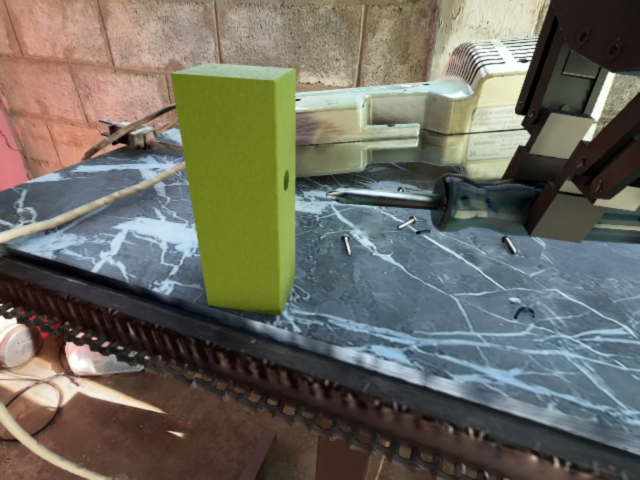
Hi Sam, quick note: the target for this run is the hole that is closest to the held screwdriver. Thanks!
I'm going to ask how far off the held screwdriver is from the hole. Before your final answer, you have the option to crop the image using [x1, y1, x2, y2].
[270, 100, 440, 270]
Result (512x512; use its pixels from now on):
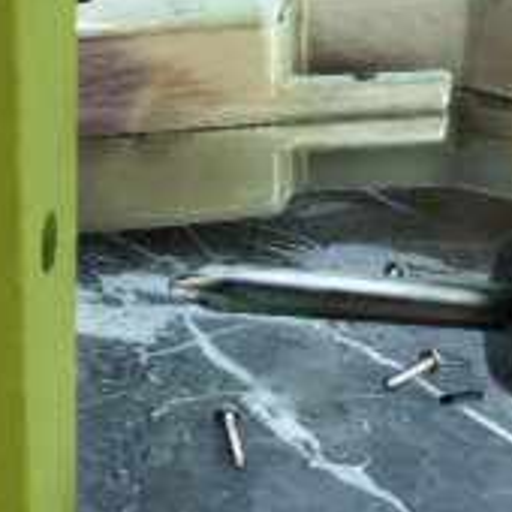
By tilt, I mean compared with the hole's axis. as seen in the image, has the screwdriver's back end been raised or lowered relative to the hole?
it's been raised.
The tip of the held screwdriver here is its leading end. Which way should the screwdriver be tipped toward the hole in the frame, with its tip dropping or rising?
rising
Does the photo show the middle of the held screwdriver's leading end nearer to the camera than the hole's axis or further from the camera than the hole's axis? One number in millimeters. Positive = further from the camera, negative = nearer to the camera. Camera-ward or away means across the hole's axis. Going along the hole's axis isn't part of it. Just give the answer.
-6.5
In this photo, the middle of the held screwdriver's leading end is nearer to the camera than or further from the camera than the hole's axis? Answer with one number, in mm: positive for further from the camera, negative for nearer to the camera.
-6.5
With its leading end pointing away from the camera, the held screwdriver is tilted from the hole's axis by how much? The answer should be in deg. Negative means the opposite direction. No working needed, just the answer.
-7
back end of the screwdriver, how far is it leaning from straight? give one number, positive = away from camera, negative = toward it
+7°
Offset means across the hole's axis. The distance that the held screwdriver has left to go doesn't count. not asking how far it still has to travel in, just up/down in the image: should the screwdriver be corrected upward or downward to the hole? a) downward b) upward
b
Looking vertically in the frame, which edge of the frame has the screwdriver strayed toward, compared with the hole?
The bottom edge
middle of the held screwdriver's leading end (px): (168, 284)
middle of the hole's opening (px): (49, 242)
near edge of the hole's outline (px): (41, 241)
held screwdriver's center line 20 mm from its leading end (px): (335, 296)
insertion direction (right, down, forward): [-0.98, -0.12, 0.12]
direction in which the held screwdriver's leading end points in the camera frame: [-1.00, -0.07, 0.00]
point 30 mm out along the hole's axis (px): (285, 267)
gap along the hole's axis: 16.6 mm
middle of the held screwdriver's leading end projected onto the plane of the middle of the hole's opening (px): (34, 270)
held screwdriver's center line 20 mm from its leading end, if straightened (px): (336, 302)
